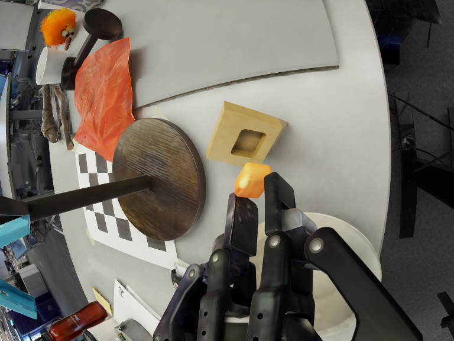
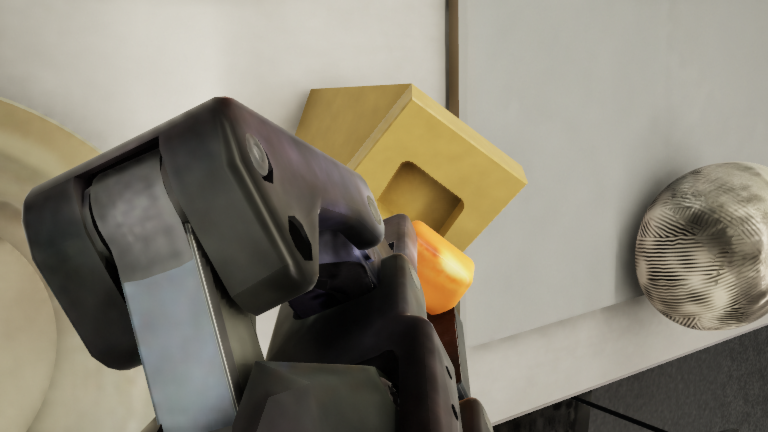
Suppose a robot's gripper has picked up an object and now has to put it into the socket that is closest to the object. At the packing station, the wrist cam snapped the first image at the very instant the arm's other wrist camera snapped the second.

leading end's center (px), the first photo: (251, 173)
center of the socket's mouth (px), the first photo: (248, 144)
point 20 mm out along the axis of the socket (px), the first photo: (250, 162)
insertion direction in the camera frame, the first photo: [-0.01, -0.69, 0.72]
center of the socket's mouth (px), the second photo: (420, 205)
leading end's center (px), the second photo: (431, 258)
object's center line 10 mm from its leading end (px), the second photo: (429, 277)
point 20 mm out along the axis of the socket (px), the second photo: (421, 236)
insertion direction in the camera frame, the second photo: [0.03, -0.45, 0.89]
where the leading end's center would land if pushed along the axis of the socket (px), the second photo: (427, 205)
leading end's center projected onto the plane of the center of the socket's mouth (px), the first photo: (247, 141)
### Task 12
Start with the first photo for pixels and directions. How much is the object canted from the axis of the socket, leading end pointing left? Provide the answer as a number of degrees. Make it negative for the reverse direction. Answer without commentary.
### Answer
-1
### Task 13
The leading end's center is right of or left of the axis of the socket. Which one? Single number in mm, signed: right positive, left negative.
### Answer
-0.3
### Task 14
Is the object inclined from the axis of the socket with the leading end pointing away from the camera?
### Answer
no
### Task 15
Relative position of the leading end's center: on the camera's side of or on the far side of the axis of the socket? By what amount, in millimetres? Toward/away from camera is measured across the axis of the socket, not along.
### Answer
2.3 mm to the camera's side
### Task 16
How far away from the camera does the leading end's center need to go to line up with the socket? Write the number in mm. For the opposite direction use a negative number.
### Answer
2.3
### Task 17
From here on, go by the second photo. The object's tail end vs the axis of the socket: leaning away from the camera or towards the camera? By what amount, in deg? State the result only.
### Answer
2° towards
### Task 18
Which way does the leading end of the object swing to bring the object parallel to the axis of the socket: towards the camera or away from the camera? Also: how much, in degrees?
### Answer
2° towards
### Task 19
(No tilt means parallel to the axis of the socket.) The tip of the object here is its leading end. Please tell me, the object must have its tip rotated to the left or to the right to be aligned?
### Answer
To the left.
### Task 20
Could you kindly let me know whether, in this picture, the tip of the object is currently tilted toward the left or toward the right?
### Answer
The tip is tilted toward the right.
